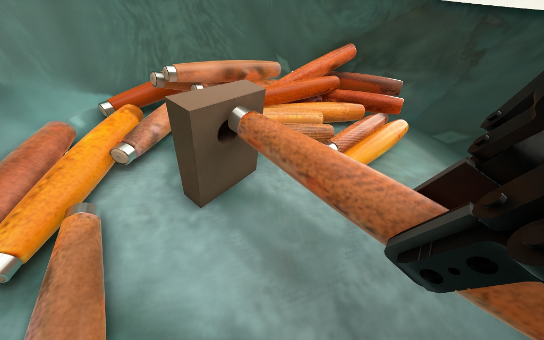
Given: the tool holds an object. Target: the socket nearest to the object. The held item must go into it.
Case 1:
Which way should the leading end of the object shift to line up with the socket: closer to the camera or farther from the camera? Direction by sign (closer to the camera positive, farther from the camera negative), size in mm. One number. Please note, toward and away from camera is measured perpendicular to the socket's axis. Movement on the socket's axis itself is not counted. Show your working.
Leading end at (235, 117), socket at (228, 132)
Gap along the axis ≈ 1.8 mm
Pushed straight in, it lands at (234, 116)
Its miss has a component of 2.4 px closer to the camera
Scale that way ≈ 0.96 px/mm
Offset = 2.4 / 0.96 = 2.5 mm
=> -2.5

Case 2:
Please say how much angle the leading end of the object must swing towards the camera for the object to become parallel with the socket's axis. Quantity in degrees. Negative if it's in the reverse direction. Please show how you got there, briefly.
If it were straight, the object would be seen about 51° from end-on
It's seen about 53° from end-on
Its back end leans 53 - 51 = 2° farther from the camera, so its leading end points closer to the camera
=> -2

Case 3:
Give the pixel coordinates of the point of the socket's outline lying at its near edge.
(219, 127)

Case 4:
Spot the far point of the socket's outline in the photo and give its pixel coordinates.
(236, 135)

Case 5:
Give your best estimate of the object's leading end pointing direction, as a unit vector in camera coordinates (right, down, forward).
[-0.77, -0.53, 0.35]

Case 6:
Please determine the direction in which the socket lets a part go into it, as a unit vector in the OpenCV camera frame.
[-0.78, -0.48, 0.39]

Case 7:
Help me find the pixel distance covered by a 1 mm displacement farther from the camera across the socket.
0.9

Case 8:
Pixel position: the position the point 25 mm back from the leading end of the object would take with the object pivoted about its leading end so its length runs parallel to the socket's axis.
(264, 132)
